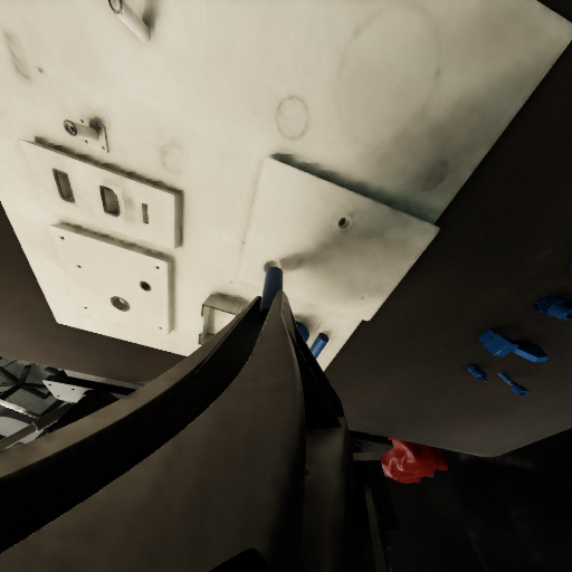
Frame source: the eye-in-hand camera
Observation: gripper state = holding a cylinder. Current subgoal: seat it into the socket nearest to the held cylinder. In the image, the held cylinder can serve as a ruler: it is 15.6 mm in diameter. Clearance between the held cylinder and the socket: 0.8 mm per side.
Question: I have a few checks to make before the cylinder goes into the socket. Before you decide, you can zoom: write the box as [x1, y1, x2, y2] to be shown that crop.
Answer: [210, 230, 330, 350]
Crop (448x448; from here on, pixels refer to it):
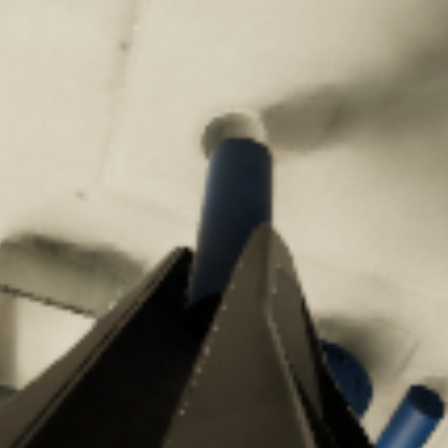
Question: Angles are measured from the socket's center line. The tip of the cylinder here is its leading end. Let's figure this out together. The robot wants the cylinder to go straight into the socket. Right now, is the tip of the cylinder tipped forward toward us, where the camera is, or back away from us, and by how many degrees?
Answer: Forward toward us, 9 degrees.
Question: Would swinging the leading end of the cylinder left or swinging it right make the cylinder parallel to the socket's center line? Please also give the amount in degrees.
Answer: Right, 6 degrees
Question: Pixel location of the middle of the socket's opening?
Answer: (235, 144)
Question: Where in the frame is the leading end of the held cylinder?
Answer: (241, 163)
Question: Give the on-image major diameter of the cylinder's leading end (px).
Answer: 66 px
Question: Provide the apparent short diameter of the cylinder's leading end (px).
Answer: 53 px
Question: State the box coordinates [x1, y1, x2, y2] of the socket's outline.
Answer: [201, 112, 268, 175]
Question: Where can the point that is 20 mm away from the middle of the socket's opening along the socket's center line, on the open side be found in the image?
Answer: (224, 179)
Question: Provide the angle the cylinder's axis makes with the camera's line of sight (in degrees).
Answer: 36 degrees
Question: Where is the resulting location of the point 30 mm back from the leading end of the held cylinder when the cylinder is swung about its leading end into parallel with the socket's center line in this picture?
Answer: (223, 227)
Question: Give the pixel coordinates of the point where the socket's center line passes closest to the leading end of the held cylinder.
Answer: (227, 167)
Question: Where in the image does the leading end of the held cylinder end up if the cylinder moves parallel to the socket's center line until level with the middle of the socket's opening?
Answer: (247, 140)
